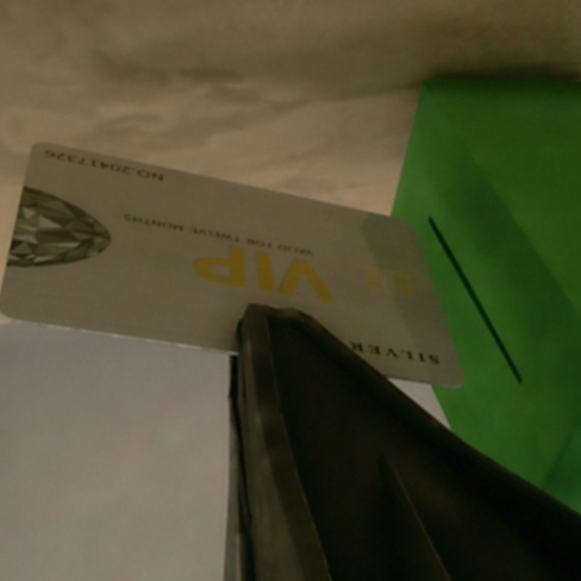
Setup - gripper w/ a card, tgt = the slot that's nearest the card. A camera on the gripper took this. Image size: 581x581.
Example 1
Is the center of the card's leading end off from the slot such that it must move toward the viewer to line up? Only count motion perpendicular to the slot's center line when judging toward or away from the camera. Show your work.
Leading end at x=436, y=296, slot at x=470, y=291
Gap along the axis ≈ 10.8 mm
Pushed straight in, it lands at x=482, y=293
Its miss has a component of 11.4 px toward the viewer
Scale that way ≈ 2.08 px/mm
Offset = 11.4 / 2.08 = 5.5 mm
Answer: no
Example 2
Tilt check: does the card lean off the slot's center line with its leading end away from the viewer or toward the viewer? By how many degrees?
1° away
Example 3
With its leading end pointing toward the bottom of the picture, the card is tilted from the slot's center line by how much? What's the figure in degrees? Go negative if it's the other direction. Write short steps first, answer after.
Leading end at x=436, y=296
50 mm back along its center line: x=206, y=253
If it were straight, that would be at x=202, y=311
The difference has a component of 57.0 px toward the top of the picture
At about 5.11 px/mm, that's 57.0 / 5.11 = 11.2 mm
Its tail end leans asin(11.2 / 50) = 13° that way, so its leading end points toward the bottom of the picture
Answer: 13
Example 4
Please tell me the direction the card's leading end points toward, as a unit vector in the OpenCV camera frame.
[0.94, 0.15, 0.30]
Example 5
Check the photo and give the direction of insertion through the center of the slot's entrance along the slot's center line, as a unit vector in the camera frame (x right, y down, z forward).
[0.96, -0.07, 0.28]
